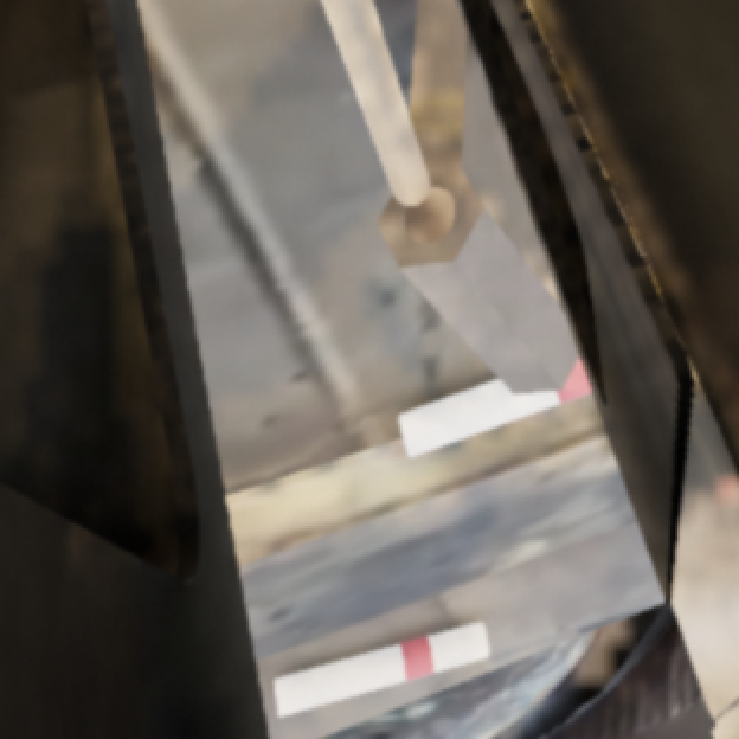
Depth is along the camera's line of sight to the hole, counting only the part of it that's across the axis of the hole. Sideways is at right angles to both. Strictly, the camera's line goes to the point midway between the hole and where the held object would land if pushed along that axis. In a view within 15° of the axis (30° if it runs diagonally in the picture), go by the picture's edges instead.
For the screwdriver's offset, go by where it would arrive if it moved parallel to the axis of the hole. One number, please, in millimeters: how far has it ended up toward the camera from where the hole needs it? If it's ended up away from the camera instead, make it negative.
-2.5 mm

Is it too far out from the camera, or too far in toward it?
Too far out from the camera, 2.5 mm.

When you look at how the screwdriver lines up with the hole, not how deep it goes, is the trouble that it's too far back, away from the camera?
Yes

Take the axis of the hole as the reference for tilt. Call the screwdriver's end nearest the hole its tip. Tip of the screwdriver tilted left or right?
Left

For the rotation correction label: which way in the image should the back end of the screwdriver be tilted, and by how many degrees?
Left, 7°

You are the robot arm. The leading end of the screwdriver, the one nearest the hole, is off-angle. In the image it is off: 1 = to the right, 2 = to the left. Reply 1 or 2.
2

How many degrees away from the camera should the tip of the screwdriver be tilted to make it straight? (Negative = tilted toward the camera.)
-12°

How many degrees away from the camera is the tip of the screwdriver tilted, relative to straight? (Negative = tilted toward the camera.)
12°
